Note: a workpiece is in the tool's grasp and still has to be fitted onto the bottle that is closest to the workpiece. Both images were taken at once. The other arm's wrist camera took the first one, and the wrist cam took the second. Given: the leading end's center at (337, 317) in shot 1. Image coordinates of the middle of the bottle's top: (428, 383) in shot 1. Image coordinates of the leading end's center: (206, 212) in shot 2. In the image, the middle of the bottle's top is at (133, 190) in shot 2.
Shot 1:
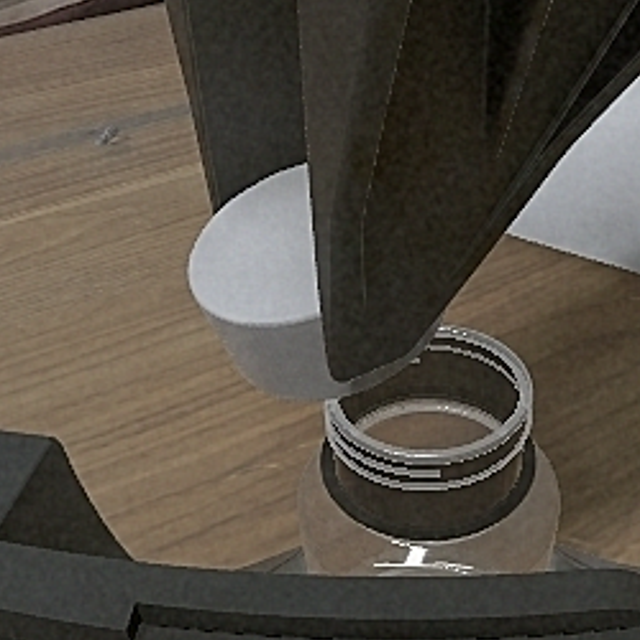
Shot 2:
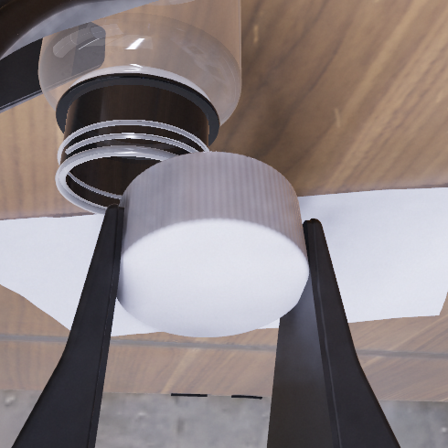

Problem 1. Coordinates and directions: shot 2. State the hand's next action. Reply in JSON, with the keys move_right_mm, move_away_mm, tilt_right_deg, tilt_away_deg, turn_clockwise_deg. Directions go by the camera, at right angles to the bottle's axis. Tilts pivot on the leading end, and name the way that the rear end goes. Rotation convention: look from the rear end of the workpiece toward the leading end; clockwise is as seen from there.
{"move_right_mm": -15.4, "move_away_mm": 6.1, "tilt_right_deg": -1, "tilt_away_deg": 17, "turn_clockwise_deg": 0}
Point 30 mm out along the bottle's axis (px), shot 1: (426, 219)
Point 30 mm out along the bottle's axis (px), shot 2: (122, 328)
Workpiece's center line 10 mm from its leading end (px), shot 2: (207, 250)
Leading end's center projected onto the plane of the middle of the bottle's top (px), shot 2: (207, 181)
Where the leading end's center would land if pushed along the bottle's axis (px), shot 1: (340, 351)
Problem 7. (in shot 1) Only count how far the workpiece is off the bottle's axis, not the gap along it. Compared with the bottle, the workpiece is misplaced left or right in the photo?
Left
